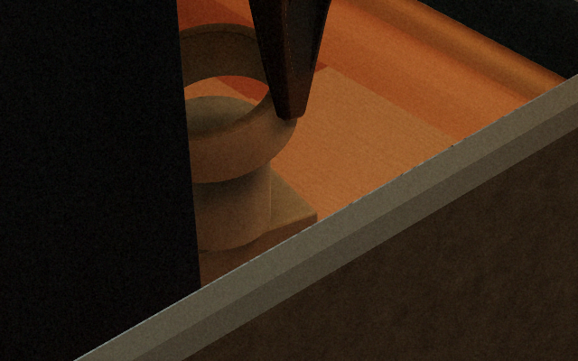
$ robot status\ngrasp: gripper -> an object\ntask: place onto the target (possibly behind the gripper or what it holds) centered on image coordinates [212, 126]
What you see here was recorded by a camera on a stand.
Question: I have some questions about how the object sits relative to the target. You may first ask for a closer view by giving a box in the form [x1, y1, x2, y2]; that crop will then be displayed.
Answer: [130, 0, 380, 250]
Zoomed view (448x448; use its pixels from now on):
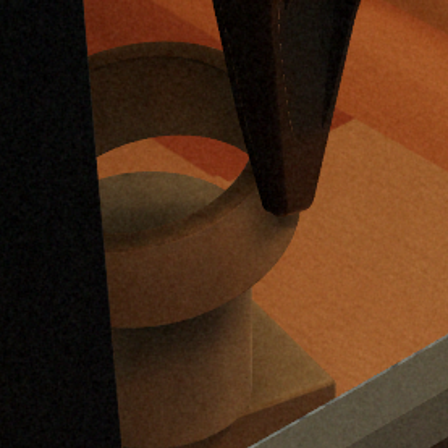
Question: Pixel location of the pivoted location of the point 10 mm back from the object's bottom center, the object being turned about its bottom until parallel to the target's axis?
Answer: (155, 159)
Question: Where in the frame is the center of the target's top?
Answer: (148, 226)
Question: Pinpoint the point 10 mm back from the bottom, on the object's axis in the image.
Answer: (142, 169)
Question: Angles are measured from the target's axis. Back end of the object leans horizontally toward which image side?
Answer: Left
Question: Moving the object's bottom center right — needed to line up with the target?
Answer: No
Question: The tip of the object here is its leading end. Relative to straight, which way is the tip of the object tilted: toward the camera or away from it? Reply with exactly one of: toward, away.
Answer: away
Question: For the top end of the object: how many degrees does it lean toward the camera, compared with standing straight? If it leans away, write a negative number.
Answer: +11°
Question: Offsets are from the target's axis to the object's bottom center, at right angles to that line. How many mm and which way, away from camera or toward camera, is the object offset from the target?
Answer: 6.7 mm toward the camera.
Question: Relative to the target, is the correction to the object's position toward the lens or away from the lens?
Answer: Away from the lens
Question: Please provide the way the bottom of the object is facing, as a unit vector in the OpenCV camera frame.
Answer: [0.17, 0.67, 0.72]
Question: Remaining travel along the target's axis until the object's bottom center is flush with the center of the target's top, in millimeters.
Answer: 5.4 mm
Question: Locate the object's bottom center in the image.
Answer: (157, 221)
